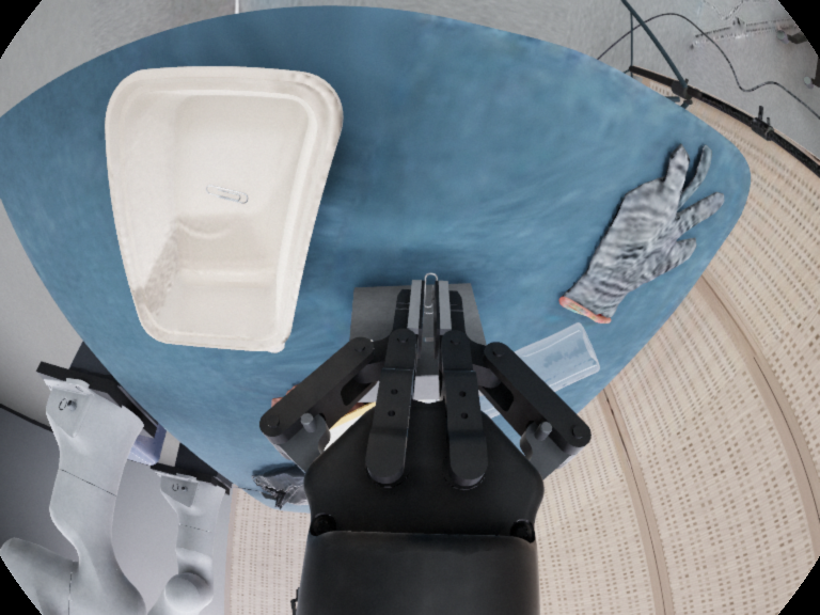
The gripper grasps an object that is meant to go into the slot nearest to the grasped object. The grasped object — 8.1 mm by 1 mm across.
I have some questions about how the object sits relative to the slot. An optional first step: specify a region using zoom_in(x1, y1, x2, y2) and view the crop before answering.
zoom_in(360, 250, 470, 360)
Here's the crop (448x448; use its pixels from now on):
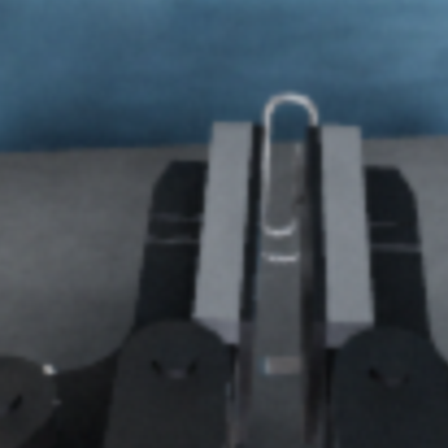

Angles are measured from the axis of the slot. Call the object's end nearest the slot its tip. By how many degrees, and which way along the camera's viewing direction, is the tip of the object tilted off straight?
3° toward the camera

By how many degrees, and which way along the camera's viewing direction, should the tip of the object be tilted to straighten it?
3° away from the camera

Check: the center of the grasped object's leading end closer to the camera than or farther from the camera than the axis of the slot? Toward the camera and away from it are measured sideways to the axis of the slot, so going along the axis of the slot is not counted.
Closer

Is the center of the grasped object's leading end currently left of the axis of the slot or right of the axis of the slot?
Left

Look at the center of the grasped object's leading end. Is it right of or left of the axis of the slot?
Left

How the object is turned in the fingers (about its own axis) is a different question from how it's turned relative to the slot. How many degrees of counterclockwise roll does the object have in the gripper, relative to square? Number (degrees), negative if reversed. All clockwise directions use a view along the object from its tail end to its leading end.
-1
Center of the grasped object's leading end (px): (278,260)
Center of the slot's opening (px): (298,364)
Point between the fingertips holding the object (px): (282,212)
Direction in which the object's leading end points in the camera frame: [0.00, 0.72, 0.69]
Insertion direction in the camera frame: [0.00, 0.69, 0.73]
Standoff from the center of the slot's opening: 26 mm
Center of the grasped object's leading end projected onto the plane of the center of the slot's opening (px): (272,372)
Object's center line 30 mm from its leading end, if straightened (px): (287,101)
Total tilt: 3°
